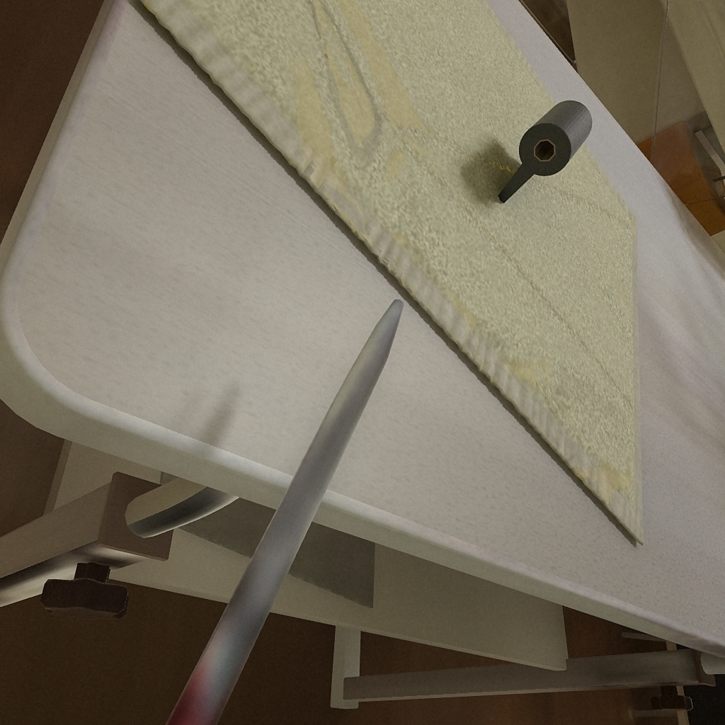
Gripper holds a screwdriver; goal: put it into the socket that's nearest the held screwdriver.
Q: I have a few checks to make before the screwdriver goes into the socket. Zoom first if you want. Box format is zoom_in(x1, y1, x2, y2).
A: zoom_in(310, 100, 650, 440)
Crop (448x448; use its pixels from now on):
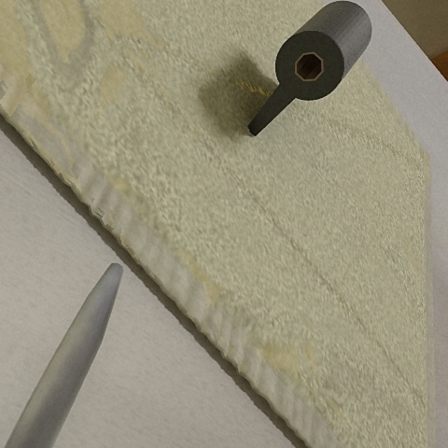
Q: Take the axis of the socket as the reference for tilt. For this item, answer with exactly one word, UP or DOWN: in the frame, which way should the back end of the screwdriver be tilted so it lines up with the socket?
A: UP
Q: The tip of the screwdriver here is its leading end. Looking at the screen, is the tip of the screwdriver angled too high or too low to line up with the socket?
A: Too high
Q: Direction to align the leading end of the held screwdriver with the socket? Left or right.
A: left
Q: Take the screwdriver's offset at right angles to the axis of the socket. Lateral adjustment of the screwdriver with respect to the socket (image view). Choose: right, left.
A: Left
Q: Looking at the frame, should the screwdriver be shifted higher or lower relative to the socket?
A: Lower
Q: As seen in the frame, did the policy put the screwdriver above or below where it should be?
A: Above
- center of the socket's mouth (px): (308, 66)
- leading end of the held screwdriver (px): (117, 267)
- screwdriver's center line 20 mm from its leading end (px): (77, 344)
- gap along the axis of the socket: 155.4 mm
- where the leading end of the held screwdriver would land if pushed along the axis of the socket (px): (315, 55)
